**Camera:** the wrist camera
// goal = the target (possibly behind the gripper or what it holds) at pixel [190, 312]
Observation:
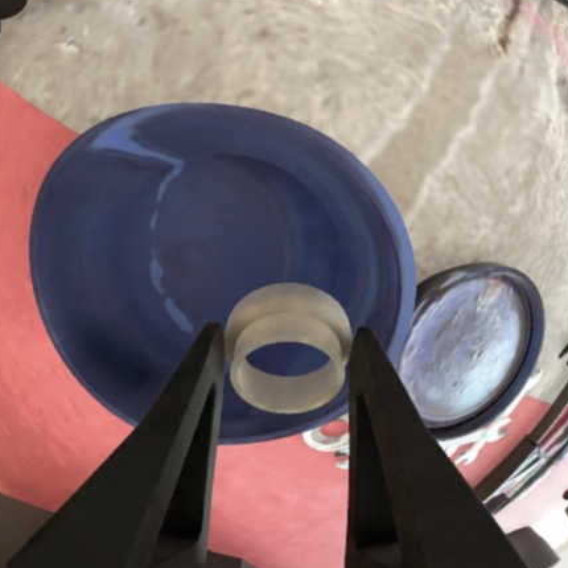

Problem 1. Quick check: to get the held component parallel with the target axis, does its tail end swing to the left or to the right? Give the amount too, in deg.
1.8° left
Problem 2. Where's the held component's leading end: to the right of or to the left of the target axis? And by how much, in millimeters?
31.8 mm right
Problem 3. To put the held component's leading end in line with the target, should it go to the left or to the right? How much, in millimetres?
31.8 mm left
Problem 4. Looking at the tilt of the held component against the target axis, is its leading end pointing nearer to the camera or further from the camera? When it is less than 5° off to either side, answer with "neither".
Nearer
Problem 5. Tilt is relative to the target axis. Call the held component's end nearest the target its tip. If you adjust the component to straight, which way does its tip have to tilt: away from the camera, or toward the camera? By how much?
Away from the camera, 7.3 degrees
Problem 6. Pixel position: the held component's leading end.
(288, 337)
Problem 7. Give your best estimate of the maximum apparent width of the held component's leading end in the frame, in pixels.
123
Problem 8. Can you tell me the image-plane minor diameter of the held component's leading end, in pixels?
96
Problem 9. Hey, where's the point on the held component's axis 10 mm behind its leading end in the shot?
(287, 359)
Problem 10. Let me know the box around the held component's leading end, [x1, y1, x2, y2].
[226, 283, 349, 379]
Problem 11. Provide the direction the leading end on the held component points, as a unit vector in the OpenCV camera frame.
[0.07, -0.39, 0.92]
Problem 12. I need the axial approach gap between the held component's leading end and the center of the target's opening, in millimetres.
5.0
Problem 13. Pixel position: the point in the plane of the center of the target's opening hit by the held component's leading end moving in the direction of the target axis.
(288, 329)
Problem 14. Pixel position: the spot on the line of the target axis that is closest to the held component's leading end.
(185, 319)
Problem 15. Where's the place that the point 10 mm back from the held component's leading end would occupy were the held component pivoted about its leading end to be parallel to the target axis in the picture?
(288, 355)
